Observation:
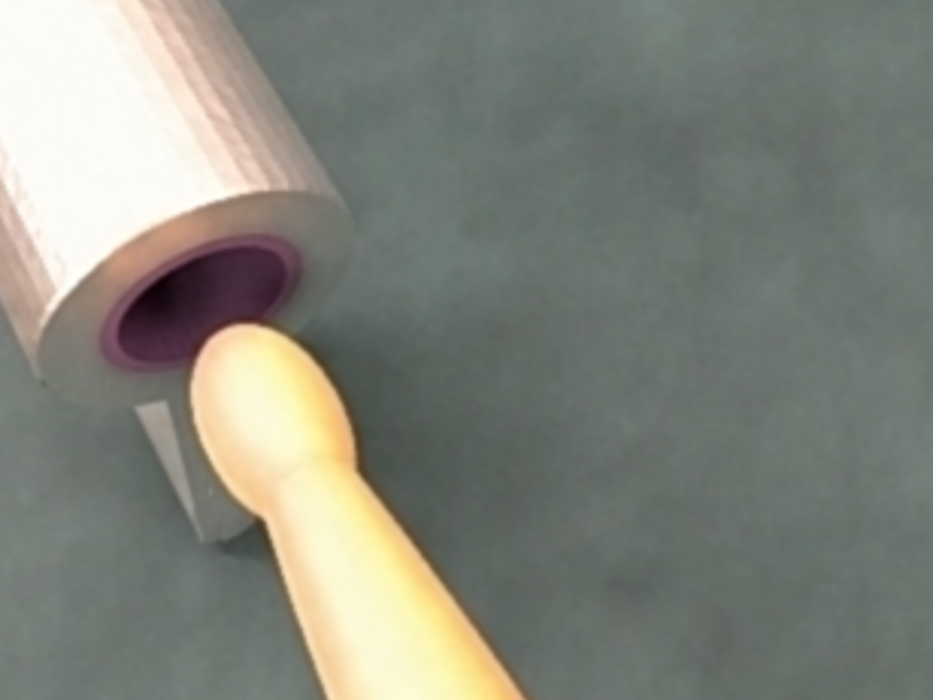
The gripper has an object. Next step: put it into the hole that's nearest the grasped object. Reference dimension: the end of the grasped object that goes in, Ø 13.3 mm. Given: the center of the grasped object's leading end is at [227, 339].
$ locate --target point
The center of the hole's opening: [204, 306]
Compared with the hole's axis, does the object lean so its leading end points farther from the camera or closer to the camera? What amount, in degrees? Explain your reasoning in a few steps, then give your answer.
If it were straight, the object would be seen about 63° from end-on
It's seen about 54° from end-on
Its rear end leans 63 - 54 = 9° closer to the camera, so its leading end points farther from the camera
So: farther, 9°
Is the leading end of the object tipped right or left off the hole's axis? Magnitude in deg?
0°
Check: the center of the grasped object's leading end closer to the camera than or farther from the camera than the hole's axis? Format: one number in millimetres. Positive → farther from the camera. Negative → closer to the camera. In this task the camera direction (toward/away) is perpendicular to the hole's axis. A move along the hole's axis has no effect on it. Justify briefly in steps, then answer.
Leading end at [227, 339], hole at [204, 306]
Gap along the axis ≈ 4.3 mm
Pushed straight in, it lands at [208, 305]
Its miss has a component of 1.4 px farther from the camera
Scale that way ≈ 4.85 px/mm
Offset = 1.4 / 4.85 = 0.3 mm
So: 0.3
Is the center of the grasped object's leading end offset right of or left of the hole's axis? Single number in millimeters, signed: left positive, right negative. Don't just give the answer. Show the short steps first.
Leading end at [227, 339], hole at [204, 306]
Gap along the axis ≈ 4.3 mm
Pushed straight in, it lands at [208, 305]
Its miss has a component of 4.3 px right
Scale that way ≈ 10.09 px/mm
Offset = 4.3 / 10.09 = 0.4 mm
So: -0.4
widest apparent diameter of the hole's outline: 186 px
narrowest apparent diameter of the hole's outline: 89 px
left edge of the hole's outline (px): [120, 350]
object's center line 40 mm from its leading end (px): [410, 680]
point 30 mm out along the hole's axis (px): [343, 560]
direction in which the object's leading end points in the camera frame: [-0.47, -0.73, 0.50]
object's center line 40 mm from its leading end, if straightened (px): [423, 695]
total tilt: 9°
